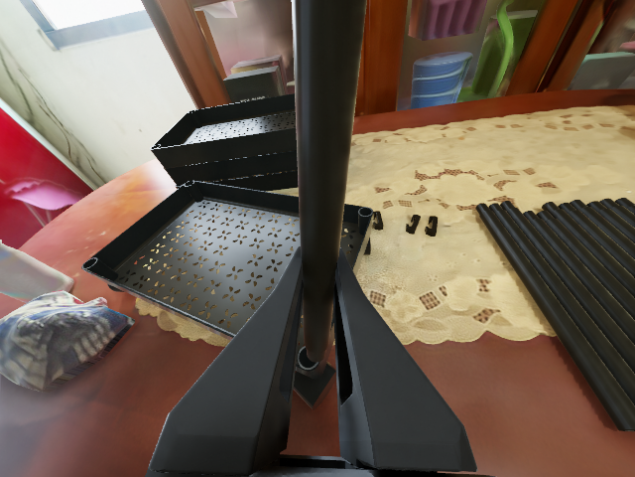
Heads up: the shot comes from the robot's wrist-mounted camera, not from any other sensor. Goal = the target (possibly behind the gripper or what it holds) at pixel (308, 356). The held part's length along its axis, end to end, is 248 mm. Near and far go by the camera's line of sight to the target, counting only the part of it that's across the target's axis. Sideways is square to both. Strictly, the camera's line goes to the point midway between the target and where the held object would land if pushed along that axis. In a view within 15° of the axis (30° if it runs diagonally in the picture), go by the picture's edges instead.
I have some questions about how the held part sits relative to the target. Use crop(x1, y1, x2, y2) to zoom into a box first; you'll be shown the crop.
crop(270, 290, 370, 390)
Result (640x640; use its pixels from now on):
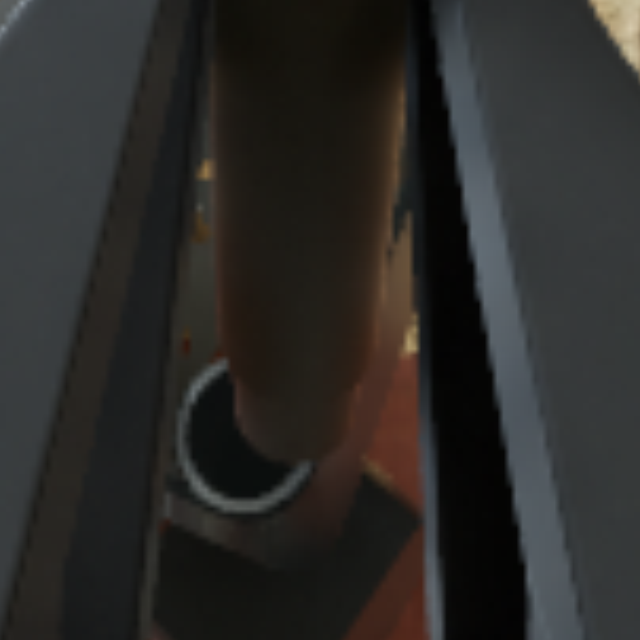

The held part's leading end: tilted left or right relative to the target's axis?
Left

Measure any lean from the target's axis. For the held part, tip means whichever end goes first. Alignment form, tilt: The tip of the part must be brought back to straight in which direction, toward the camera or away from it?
The tip must be brought back 3.1° away from the camera.

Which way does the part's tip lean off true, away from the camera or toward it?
Toward

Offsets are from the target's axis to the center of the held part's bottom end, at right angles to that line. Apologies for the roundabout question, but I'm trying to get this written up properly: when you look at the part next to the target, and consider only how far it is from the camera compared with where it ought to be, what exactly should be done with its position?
Move it farther from the camera

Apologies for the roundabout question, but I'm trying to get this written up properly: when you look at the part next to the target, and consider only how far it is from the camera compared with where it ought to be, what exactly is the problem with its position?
It's too close to the camera
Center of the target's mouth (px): (247,429)
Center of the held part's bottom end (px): (295,401)
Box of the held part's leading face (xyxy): [234, 340, 356, 467]
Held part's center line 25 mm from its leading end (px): (299,286)
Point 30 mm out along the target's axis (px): (200,347)
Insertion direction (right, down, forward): [0.13, 0.67, 0.73]
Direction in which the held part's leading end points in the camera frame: [-0.02, 0.78, 0.63]
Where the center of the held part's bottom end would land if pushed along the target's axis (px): (311,436)
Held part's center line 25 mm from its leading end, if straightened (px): (260,325)
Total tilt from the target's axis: 12.4 degrees
